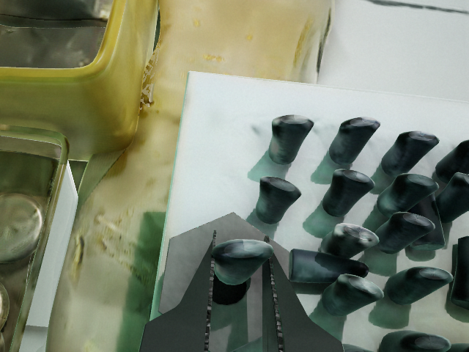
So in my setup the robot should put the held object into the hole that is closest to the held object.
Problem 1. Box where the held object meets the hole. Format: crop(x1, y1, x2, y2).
crop(140, 190, 290, 340)
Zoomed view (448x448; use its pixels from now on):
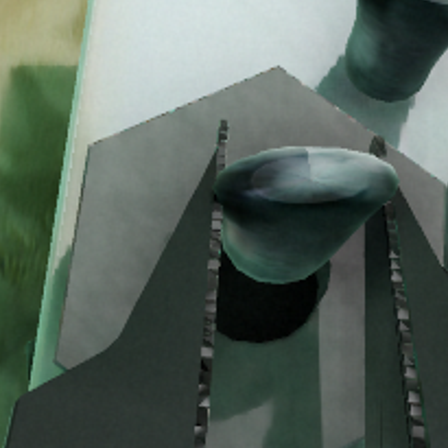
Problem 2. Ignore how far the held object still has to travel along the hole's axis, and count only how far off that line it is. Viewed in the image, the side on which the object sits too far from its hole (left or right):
Right
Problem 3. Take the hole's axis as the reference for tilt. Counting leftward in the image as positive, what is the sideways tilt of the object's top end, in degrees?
-3°
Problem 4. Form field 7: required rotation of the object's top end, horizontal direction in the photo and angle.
Left, 3°
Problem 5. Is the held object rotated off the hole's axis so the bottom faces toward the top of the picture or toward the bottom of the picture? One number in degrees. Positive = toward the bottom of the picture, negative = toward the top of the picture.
-2
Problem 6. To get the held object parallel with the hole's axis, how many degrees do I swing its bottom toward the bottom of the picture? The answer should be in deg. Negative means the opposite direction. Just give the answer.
2
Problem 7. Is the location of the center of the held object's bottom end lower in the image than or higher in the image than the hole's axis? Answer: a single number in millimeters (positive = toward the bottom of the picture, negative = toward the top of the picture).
-3.9
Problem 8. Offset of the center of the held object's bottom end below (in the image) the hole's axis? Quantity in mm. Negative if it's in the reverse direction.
-3.9
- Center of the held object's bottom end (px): (277, 223)
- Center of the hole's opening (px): (256, 270)
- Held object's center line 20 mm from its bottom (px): (302, 190)
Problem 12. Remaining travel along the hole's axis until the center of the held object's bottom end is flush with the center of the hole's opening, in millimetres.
Can't tell exactly from nearly end-on: roughly 0 to 8 mm. A look from the side would help.
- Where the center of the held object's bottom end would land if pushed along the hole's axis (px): (276, 228)
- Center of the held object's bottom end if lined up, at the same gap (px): (258, 266)
